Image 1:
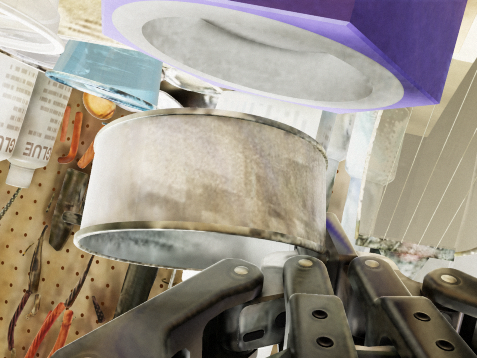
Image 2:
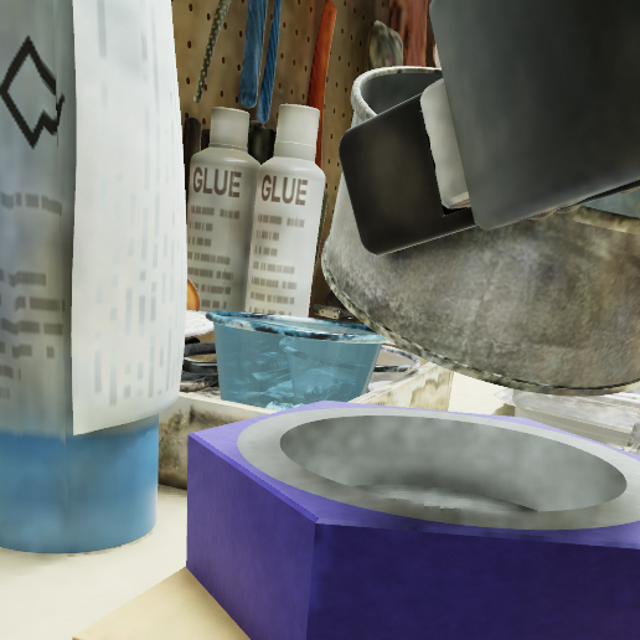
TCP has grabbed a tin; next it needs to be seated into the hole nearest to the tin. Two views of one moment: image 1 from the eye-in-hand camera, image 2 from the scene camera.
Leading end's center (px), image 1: (212, 160)
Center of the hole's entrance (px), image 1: (256, 67)
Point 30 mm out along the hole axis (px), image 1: (235, 144)
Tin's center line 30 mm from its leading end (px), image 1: (205, 240)
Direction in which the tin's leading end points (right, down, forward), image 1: [0.06, -0.94, 0.32]
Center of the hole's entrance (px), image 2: (449, 454)
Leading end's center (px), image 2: (493, 297)
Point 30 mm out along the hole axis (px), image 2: (468, 331)
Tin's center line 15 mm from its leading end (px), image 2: (516, 234)
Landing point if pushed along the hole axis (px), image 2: (469, 452)
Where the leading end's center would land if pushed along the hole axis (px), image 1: (238, 61)
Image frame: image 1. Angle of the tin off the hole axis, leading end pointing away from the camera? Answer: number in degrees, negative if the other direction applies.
+20.4
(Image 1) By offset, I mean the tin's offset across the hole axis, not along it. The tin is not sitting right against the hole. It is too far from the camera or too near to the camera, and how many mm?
Too near to the camera, by 1.1 mm.
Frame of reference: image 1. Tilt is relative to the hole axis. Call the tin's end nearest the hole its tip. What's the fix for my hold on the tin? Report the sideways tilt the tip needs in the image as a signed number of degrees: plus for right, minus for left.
9.5°
